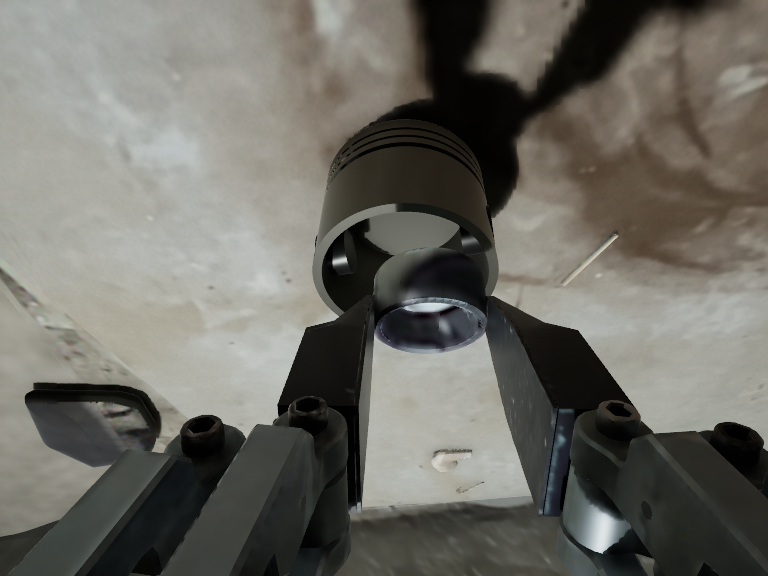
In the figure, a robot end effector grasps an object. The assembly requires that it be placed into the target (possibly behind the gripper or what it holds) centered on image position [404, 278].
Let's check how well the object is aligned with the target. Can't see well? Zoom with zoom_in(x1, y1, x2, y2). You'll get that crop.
zoom_in(230, 30, 670, 470)
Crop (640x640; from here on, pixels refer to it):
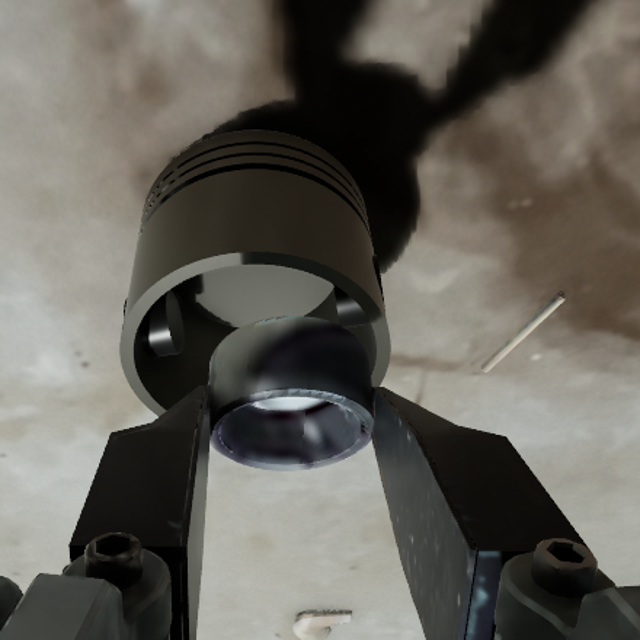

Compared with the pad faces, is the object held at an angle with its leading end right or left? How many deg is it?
0 degrees

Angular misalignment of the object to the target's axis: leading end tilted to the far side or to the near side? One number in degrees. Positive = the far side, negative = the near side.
-11

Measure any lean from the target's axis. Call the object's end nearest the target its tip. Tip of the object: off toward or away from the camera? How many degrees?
Toward, 11°

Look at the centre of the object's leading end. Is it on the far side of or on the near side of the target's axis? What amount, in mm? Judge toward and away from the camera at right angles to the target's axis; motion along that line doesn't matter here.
20.6 mm to the near side

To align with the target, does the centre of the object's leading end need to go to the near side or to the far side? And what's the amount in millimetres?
20.6 mm to the far side
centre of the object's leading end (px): (289, 362)
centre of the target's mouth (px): (254, 360)
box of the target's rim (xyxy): [134, 263, 376, 437]
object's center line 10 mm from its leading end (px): (290, 408)
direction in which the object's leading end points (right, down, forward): [0.01, -0.84, 0.54]
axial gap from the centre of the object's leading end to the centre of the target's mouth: 21.3 mm
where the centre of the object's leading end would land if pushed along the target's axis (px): (285, 289)
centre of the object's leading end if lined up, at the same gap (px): (254, 433)
